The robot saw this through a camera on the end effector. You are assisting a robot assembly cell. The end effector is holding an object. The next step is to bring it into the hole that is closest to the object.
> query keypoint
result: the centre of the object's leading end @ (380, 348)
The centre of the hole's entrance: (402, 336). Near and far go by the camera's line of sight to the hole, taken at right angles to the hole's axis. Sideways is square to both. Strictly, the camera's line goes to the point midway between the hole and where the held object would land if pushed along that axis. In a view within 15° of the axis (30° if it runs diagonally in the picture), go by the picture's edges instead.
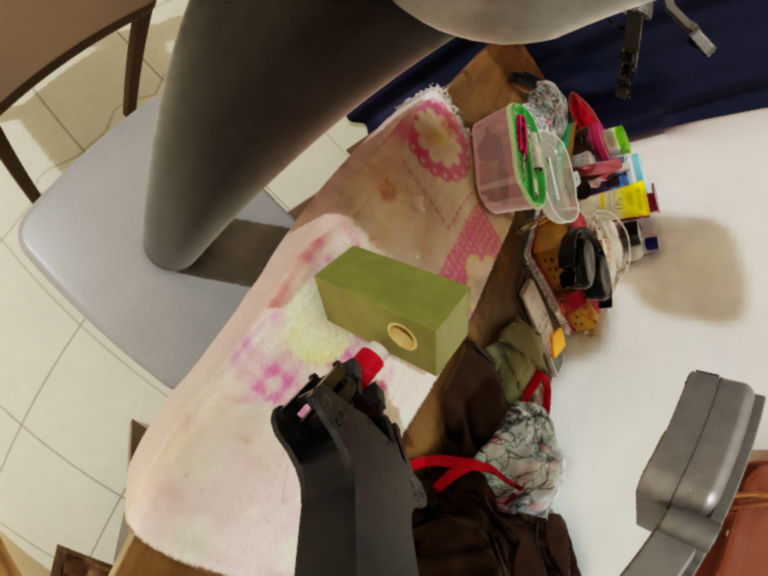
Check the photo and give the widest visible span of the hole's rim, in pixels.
30 px
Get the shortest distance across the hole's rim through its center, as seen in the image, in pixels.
15 px
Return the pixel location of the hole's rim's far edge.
(396, 342)
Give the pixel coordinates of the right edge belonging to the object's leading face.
(388, 356)
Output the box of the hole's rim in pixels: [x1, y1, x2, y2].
[389, 325, 414, 348]
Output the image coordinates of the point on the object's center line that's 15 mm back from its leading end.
(365, 365)
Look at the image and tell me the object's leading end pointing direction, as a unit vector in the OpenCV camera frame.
[0.61, -0.64, 0.47]
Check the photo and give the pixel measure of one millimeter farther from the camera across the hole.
0.8
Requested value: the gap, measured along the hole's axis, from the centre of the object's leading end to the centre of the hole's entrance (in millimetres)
10.5 mm
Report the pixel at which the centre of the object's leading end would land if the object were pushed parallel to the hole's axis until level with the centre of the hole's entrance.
(389, 338)
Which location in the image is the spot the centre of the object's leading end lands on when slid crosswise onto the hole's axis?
(392, 347)
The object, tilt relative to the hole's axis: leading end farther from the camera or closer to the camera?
Closer
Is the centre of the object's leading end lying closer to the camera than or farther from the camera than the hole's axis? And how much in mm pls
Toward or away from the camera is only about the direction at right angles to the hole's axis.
Farther, 11.8 mm
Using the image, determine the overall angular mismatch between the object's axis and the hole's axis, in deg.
7°
